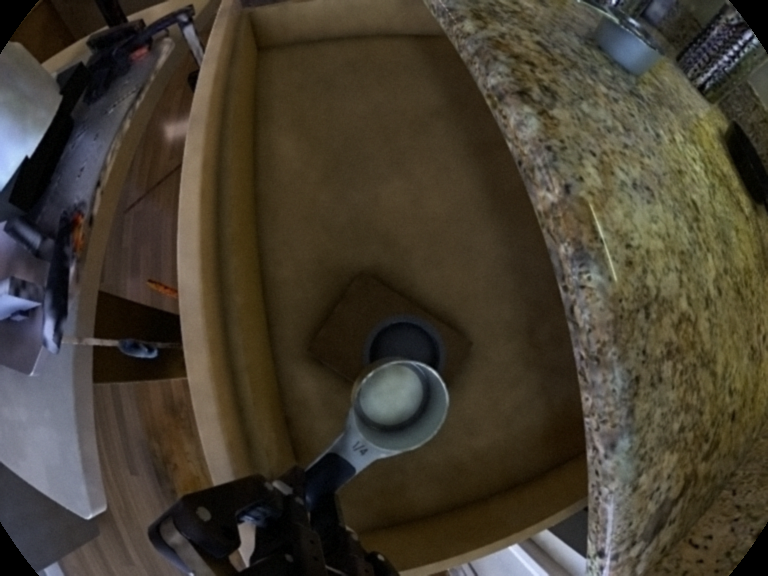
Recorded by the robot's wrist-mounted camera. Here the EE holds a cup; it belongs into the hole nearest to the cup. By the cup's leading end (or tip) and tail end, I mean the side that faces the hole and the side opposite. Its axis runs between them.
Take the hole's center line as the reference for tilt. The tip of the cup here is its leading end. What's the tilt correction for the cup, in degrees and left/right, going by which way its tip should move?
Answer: 7° right

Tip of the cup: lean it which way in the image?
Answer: Right

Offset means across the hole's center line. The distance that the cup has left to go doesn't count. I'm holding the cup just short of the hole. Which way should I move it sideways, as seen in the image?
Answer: Right.

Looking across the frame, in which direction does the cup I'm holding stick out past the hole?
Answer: To the left.

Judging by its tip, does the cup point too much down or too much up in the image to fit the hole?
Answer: up

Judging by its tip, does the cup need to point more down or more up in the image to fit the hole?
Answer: down

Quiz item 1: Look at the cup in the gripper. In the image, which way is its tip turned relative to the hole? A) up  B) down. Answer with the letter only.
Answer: A

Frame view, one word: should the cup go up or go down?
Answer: up
